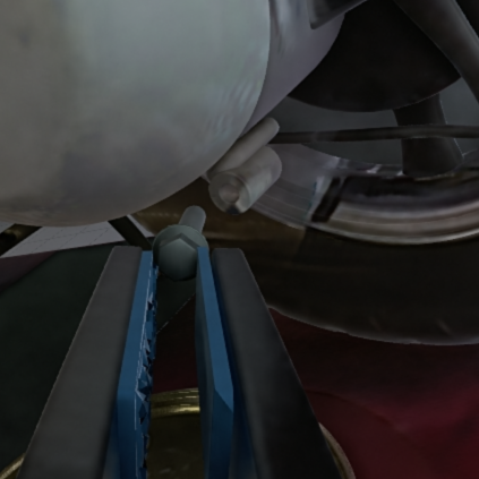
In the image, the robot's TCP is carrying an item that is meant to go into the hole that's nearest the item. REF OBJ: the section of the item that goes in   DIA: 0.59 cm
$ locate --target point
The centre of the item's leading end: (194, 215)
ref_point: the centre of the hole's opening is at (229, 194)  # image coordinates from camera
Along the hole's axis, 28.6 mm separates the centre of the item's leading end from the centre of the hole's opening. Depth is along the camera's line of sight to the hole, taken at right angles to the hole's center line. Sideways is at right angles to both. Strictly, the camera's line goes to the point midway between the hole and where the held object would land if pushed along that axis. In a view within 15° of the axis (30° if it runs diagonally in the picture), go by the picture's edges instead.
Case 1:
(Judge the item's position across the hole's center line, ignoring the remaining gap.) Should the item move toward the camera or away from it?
away

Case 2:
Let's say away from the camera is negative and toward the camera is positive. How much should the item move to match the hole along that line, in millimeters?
-8.6 mm

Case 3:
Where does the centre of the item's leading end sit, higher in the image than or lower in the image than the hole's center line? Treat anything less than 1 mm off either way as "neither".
higher

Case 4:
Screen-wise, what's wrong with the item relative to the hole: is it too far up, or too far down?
It's too far up on the screen.

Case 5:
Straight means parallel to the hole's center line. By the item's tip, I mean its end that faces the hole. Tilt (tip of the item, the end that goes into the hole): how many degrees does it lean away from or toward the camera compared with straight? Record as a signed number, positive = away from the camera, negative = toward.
29°
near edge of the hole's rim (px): (235, 188)
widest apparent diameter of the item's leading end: 23 px
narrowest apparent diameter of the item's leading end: 21 px
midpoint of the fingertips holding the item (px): (176, 292)
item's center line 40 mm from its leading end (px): (176, 261)
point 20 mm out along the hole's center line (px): (198, 223)
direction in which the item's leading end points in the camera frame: [0.11, -0.21, 0.97]
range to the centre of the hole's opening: 17.4 cm
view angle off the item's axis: 14°
